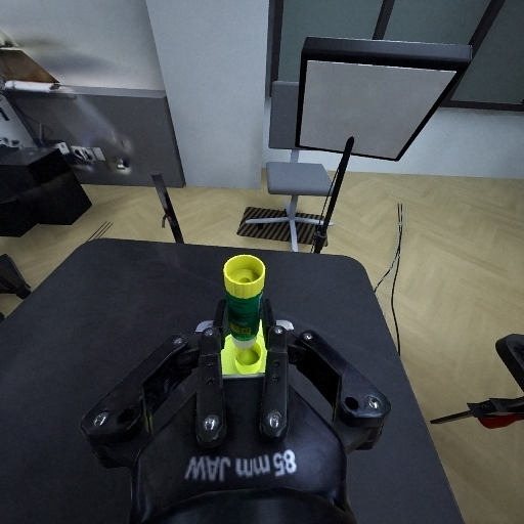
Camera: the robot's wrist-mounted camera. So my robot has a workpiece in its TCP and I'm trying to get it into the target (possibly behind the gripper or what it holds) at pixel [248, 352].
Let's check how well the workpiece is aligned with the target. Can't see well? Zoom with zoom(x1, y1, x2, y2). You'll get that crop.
zoom(180, 270, 290, 380)
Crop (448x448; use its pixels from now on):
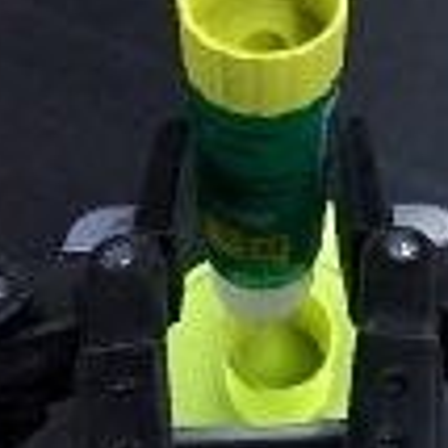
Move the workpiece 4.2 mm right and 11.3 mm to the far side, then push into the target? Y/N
No. That move goes the wrong way. Shift the workpiece 4.2 mm right and 11.3 mm to the near side. Then guide it straight in.
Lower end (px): (263, 278)
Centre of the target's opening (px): (279, 334)
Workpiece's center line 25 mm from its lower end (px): (263, 231)
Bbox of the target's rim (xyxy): [226, 284, 332, 390]
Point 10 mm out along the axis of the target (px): (279, 319)
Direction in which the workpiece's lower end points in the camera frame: [-0.06, 0.71, 0.70]
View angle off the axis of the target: 21 degrees
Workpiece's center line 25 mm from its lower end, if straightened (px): (261, 233)
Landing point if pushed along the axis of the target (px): (263, 293)
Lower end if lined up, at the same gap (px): (279, 320)
